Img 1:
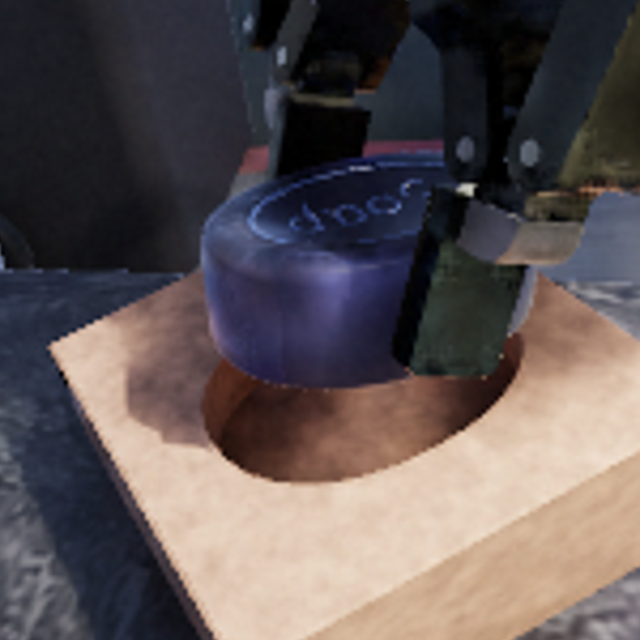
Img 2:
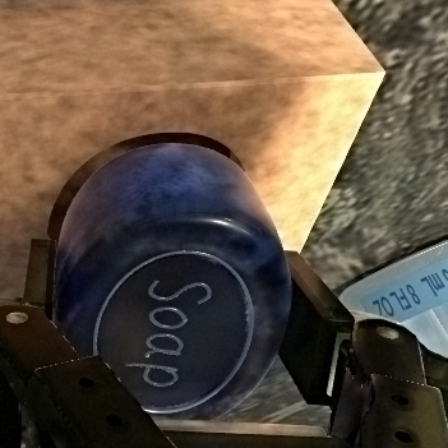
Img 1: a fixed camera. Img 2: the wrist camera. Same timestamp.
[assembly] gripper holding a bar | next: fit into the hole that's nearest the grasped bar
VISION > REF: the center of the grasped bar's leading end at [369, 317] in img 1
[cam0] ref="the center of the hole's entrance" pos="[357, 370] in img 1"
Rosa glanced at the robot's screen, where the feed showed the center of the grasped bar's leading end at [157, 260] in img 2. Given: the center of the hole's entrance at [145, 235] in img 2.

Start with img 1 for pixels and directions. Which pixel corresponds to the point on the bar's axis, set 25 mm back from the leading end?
[367, 218]
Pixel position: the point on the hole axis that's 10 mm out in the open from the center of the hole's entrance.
[351, 339]
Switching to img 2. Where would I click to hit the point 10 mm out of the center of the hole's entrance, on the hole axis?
[153, 262]
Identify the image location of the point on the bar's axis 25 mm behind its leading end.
[169, 328]
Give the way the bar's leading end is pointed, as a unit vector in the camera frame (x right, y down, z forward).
[0.00, -0.60, 0.80]
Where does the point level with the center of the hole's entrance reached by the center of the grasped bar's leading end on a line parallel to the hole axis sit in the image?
[147, 223]
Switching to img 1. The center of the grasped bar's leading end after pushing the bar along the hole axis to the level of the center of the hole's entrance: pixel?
[376, 359]
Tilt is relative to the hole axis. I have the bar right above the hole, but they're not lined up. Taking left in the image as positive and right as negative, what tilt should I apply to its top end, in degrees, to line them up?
8°
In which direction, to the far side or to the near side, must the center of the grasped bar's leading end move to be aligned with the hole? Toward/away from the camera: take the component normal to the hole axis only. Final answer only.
near side
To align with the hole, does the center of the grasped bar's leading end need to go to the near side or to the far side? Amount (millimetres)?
near side, 3 mm
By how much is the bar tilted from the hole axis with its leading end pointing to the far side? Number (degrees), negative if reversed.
-12
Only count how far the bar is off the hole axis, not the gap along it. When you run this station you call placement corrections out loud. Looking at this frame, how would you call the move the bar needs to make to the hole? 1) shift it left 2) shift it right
1
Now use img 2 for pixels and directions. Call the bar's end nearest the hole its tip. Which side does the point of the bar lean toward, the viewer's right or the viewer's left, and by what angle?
The viewer's right, 3°
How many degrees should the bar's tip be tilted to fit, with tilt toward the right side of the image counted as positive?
-3°
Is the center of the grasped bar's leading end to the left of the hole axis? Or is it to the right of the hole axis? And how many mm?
right, 1 mm
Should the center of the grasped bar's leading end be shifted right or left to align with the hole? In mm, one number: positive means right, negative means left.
-1
